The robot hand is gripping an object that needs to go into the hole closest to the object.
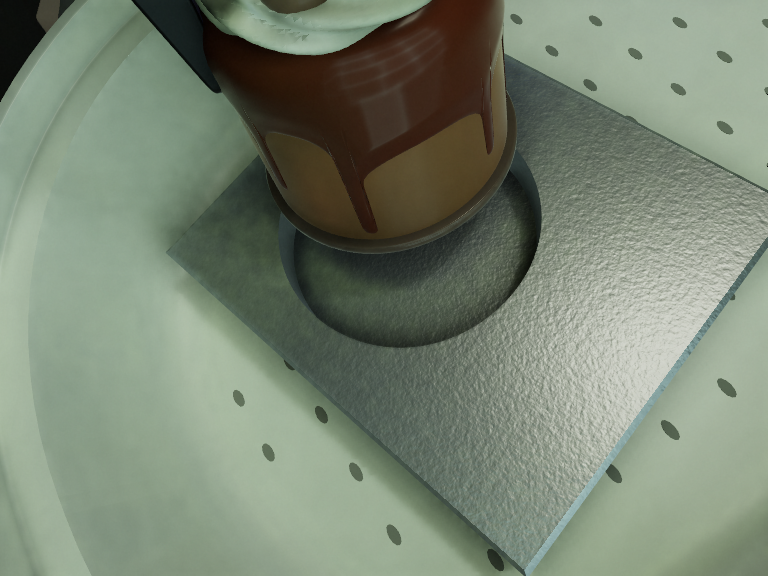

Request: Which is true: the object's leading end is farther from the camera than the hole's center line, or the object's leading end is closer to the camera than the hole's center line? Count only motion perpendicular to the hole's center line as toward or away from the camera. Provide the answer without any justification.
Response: farther
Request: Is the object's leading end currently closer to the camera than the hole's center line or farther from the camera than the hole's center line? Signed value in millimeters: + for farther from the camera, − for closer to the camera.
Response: 18.7
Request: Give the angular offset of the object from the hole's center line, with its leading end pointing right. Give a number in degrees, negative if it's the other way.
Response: 0
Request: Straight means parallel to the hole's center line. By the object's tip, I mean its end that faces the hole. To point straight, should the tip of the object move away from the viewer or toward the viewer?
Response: away
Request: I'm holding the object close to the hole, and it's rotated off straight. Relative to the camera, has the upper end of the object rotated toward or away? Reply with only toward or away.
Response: away
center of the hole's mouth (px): [403, 217]
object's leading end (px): [386, 144]
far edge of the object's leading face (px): [362, 58]
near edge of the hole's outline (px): [439, 342]
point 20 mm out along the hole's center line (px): [391, 173]
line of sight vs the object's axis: 41°
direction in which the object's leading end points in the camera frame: [0.19, 0.41, 0.89]
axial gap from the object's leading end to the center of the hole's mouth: 3.7 mm
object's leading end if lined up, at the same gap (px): [401, 210]
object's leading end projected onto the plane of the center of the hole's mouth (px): [389, 152]
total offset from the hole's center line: 18.7 mm
